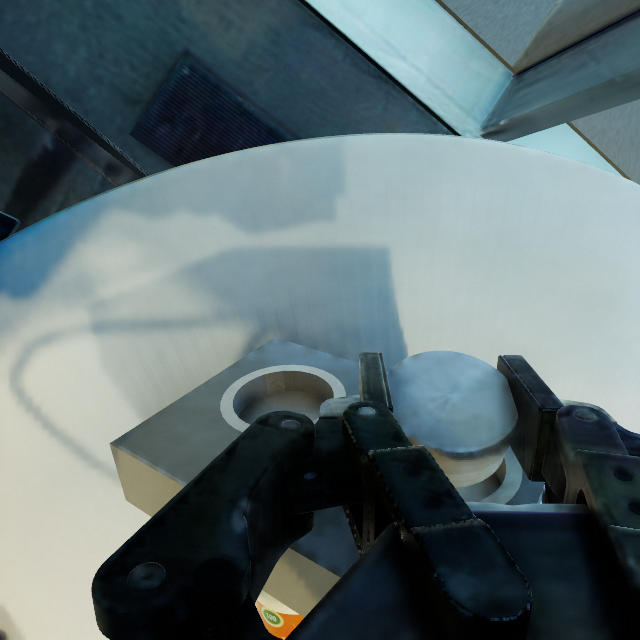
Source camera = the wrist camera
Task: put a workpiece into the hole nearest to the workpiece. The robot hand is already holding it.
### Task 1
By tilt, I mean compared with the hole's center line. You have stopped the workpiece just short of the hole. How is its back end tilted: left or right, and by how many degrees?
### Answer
Right, 3°
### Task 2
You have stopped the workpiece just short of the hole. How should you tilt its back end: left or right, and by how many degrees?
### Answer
Left, 3°
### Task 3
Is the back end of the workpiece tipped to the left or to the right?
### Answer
right
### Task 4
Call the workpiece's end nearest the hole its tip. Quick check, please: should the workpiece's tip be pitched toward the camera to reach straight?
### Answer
Yes
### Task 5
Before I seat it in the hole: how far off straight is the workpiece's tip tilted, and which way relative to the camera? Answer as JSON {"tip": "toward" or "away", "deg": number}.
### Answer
{"tip": "away", "deg": 13}
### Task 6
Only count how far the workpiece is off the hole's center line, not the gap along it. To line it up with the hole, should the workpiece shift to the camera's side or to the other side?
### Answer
the other side
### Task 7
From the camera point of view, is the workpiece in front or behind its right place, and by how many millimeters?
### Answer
In front, 5.3 mm
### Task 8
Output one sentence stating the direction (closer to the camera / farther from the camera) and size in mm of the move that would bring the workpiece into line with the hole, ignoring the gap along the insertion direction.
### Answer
Move it 5.3 mm farther from the camera.
